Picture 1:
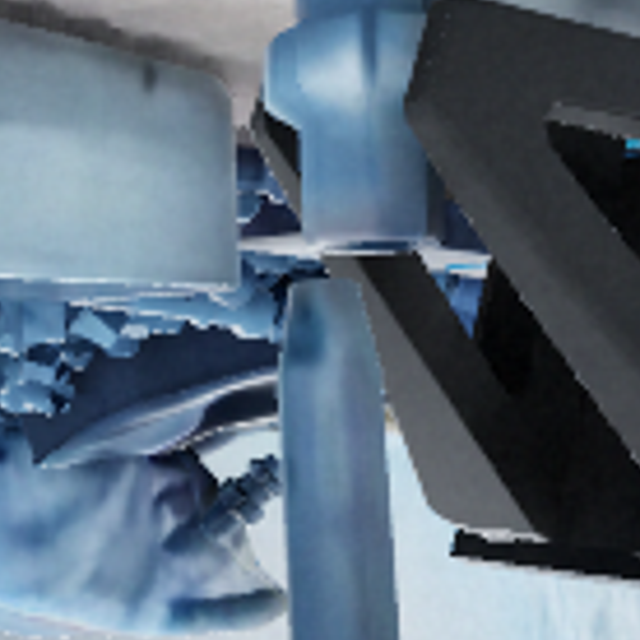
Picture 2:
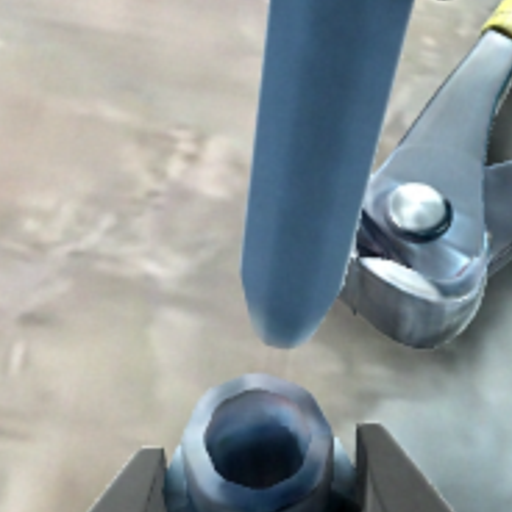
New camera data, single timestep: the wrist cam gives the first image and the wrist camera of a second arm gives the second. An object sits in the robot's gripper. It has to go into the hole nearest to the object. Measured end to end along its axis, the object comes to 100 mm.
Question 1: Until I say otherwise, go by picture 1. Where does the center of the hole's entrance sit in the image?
(374, 246)
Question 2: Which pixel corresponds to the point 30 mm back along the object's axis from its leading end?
(342, 593)
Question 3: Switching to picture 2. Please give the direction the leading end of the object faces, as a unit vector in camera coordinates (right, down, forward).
[-0.09, 0.72, 0.68]
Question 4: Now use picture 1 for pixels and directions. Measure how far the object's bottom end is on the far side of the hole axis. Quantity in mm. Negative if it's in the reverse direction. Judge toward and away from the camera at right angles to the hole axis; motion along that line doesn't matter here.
-9.2
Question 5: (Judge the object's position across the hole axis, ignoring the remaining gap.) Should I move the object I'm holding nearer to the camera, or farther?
I should move it farther.
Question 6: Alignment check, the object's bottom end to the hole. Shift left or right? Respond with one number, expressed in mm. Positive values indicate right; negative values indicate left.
5.3
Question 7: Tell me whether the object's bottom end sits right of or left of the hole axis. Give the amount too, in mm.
left, 5.3 mm
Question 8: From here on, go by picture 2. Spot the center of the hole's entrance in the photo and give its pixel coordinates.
(257, 437)
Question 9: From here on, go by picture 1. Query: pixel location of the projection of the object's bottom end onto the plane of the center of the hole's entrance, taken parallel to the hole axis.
(322, 237)
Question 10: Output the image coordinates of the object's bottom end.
(323, 285)
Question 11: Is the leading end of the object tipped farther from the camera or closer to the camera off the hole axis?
farther
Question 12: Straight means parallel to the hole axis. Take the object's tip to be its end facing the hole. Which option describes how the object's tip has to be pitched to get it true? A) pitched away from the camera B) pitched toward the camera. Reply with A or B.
B
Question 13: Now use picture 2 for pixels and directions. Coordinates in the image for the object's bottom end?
(283, 321)
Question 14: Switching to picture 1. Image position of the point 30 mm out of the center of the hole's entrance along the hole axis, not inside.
(382, 526)
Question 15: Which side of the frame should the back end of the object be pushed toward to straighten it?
Left
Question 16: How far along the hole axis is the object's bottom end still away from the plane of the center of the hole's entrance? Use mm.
4.7 mm
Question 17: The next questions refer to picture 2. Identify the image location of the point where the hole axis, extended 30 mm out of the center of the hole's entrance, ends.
(250, 260)
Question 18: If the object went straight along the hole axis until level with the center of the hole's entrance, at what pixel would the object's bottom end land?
(282, 345)
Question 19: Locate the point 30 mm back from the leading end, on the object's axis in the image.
(321, 106)
